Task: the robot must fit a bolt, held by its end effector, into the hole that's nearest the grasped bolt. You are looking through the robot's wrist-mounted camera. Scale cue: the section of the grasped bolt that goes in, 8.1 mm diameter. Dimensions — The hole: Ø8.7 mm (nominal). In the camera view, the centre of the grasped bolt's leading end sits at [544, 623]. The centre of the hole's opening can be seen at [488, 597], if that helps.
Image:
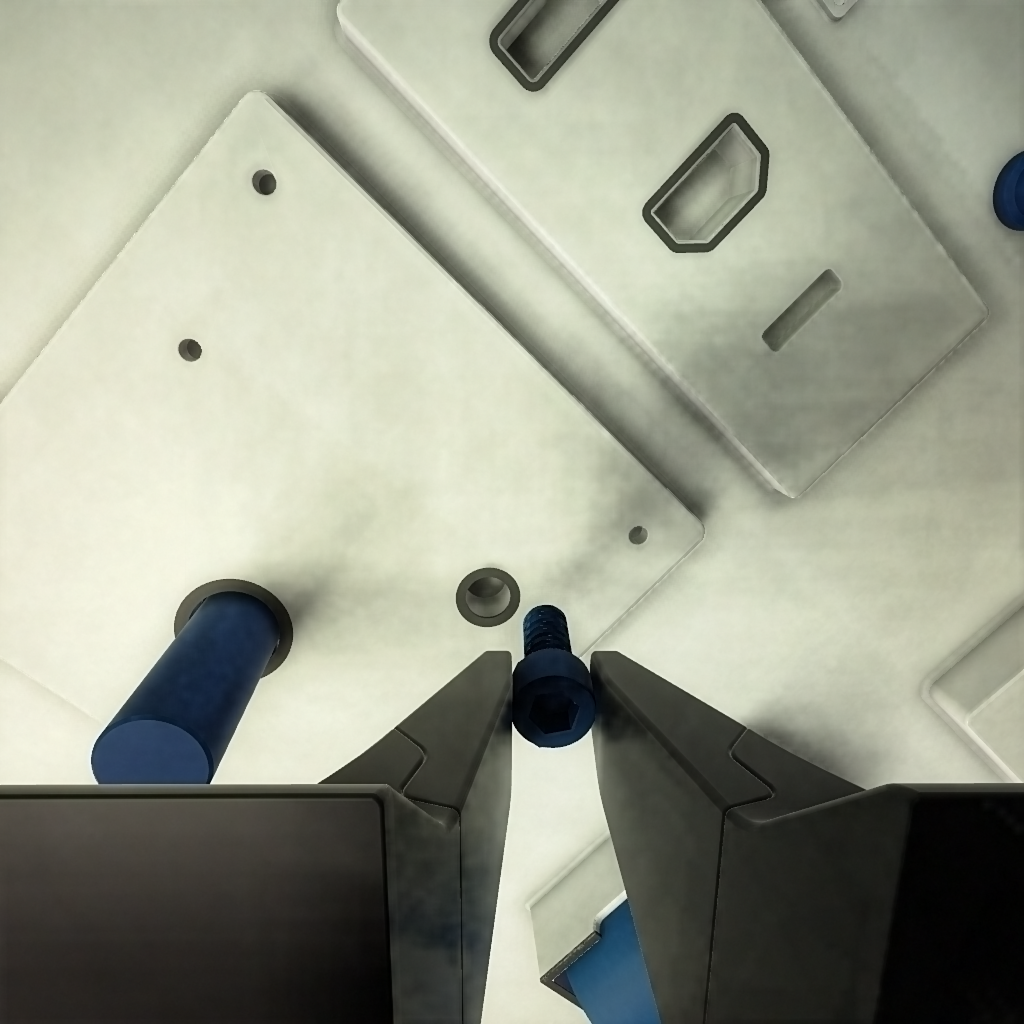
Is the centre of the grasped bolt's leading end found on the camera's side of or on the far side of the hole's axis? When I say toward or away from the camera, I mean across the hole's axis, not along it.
Far side
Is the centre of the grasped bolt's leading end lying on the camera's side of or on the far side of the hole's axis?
Far side
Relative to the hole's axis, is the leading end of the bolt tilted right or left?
Right
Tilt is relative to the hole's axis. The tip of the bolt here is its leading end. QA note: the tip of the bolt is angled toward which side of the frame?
Right
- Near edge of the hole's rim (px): [483, 577]
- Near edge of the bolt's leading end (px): [540, 603]
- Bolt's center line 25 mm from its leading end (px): [552, 699]
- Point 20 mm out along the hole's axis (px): [495, 646]
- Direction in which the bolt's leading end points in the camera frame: [0.00, -0.31, 0.95]
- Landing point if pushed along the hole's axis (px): [537, 600]
